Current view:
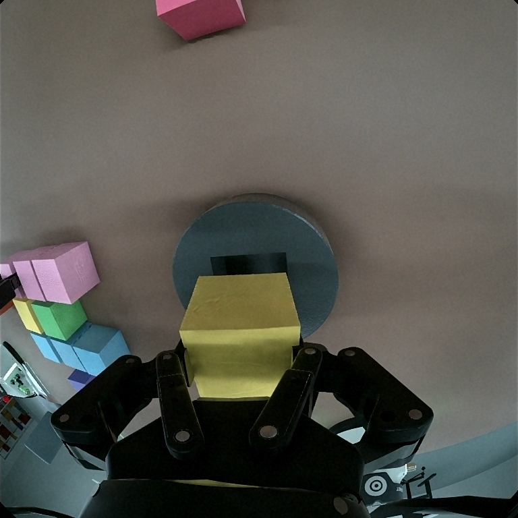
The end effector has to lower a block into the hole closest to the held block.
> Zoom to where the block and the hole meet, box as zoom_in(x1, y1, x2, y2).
zoom_in(130, 210, 340, 420)
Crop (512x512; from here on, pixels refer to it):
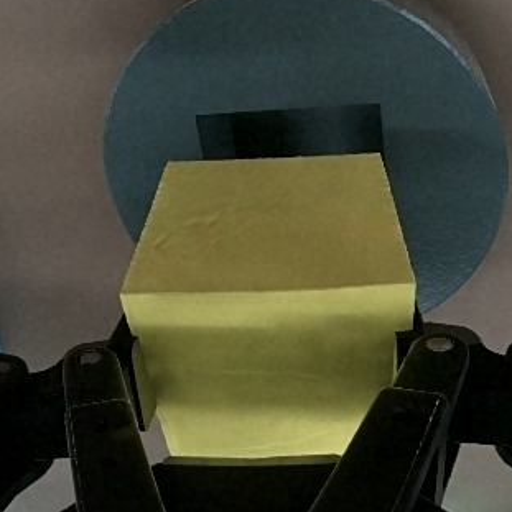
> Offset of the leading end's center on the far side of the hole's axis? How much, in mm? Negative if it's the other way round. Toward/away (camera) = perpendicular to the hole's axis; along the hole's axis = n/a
-0.1
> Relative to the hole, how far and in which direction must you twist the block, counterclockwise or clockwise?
Twist it 5° counterclockwise.
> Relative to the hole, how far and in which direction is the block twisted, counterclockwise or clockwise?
It's twisted 5° clockwise.
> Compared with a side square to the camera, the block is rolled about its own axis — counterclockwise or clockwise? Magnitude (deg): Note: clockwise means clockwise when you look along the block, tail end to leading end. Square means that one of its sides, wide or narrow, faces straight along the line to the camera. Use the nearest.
Counterclockwise, 6°
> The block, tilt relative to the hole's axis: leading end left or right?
Left
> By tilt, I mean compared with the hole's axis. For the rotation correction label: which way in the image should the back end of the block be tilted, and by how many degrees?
Left, 9°
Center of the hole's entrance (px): (296, 189)
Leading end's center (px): (279, 241)
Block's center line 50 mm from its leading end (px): (275, 359)
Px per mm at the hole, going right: 2.8
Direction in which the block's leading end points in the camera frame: [-0.03, -0.42, 0.91]
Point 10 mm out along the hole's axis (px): (291, 204)
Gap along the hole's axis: 32.2 mm
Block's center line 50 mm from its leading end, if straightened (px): (242, 356)
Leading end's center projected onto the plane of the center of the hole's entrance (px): (296, 189)
